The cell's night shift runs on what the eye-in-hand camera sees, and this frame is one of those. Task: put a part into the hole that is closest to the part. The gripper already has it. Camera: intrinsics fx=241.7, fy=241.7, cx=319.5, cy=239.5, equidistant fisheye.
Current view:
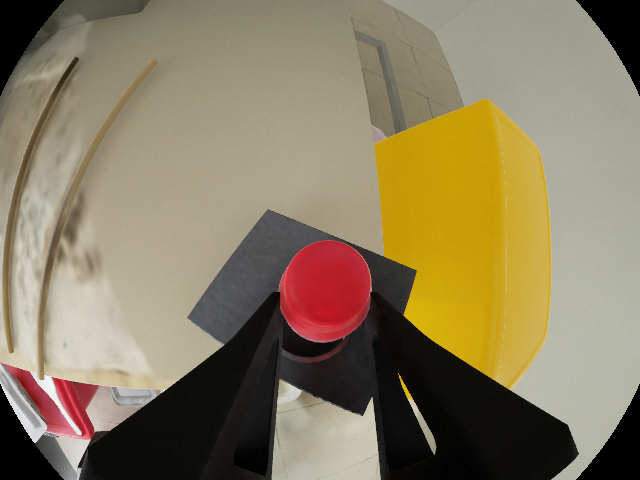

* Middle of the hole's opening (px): (309, 315)
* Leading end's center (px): (323, 301)
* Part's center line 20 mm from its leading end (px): (326, 288)
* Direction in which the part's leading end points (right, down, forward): [-0.03, 0.45, 0.89]
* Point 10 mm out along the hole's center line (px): (308, 307)
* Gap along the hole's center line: 3.8 mm
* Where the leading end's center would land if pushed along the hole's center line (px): (322, 304)
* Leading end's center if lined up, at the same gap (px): (309, 312)
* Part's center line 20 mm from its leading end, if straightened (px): (325, 281)

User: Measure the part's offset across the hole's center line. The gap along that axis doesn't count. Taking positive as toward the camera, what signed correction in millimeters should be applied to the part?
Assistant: +5.3 mm

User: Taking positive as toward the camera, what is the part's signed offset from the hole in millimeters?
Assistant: -5.3 mm

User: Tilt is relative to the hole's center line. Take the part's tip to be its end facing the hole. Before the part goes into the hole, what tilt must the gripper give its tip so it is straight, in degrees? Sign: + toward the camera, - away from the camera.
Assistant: +8°
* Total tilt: 8°
